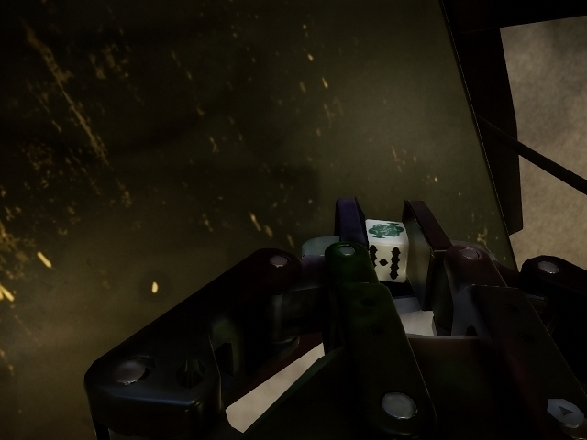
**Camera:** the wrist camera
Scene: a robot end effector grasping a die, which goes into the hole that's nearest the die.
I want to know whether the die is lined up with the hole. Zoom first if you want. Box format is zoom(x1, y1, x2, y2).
zoom(320, 200, 450, 330)
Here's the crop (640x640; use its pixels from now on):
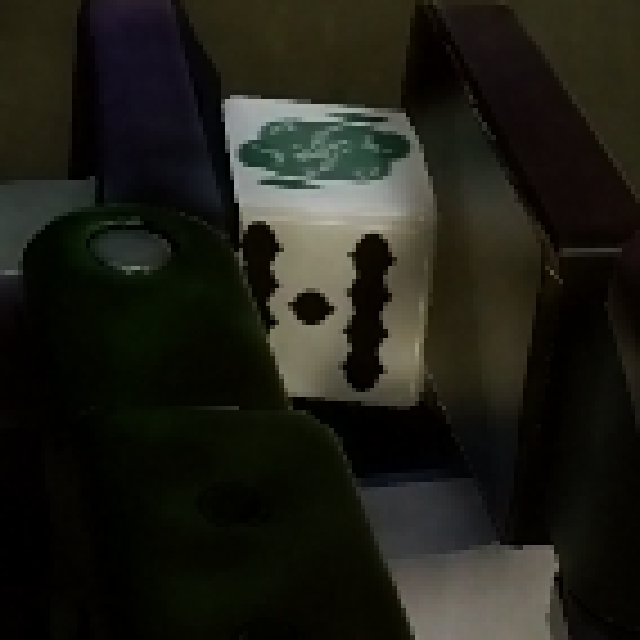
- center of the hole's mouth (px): [302, 425]

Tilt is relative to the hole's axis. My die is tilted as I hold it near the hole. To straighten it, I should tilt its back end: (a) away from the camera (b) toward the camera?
a

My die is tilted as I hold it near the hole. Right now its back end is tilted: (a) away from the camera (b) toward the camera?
b
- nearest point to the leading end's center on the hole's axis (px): [305, 366]
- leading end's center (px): [310, 342]
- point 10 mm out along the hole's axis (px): [310, 295]

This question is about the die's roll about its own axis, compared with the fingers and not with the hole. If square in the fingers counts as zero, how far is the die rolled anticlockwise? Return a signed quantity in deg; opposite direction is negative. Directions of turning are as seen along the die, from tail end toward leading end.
-11
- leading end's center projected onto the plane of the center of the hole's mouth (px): [306, 399]
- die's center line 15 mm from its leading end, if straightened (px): [323, 147]

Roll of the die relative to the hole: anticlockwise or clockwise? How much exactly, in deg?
clockwise, 26°

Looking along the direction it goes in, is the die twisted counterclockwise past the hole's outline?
No.
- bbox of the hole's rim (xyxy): [148, 367, 467, 490]
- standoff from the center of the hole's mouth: 5 mm
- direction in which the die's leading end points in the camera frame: [0.01, 0.89, 0.46]
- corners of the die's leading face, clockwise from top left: [210, 274], [422, 296], [420, 417], [190, 391]

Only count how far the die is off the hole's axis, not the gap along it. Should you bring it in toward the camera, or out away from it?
In toward the camera

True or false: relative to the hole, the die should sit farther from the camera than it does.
False
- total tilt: 10°
